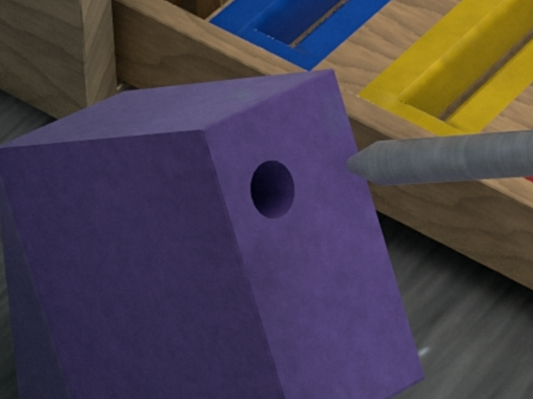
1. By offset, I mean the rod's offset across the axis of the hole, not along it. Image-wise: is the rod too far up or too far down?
Too far up

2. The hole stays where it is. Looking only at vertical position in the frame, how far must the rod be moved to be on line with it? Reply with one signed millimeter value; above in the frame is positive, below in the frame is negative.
-3 mm

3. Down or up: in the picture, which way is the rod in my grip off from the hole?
up

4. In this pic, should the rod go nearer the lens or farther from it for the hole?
Farther
